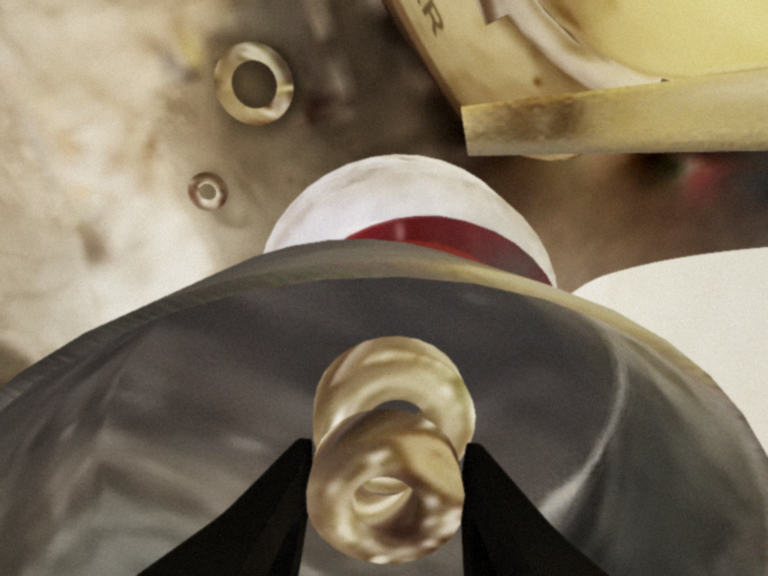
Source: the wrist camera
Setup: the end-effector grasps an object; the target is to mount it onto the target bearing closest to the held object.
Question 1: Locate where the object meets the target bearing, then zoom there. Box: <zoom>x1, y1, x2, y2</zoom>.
<zoom>260, 236, 600, 576</zoom>
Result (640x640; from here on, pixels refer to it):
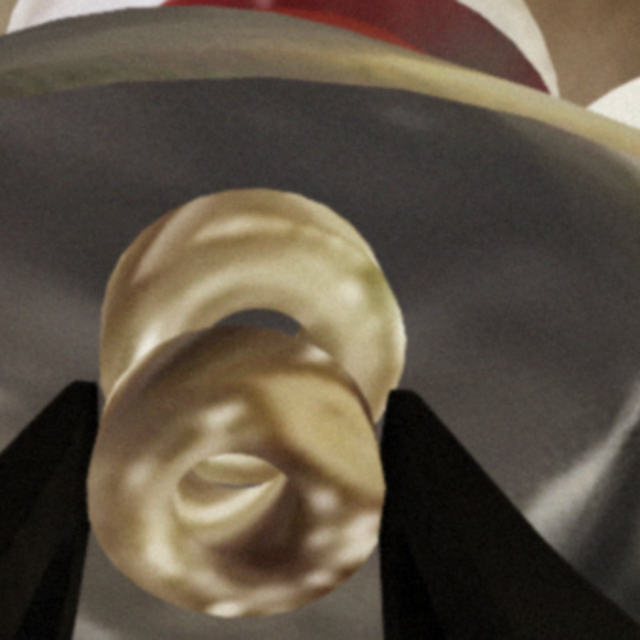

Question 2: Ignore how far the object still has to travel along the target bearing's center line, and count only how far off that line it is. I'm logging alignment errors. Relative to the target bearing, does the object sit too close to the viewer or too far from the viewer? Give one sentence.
It sits too far from the viewer.

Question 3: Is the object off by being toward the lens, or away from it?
Away from the lens, 5.1 mm.

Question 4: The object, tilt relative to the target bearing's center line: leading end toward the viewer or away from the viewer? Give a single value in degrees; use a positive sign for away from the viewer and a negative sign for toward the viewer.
+1

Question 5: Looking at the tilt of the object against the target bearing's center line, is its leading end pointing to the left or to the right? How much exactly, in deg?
8° right

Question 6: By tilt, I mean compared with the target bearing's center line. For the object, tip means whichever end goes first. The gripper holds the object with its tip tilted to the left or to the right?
The tip is tilted to the right.
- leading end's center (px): (237, 443)
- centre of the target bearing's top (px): (254, 361)
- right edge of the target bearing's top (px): (405, 332)
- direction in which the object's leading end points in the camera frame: [0.04, -0.34, 0.94]
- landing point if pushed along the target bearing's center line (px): (230, 399)
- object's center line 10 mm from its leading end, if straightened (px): (247, 504)
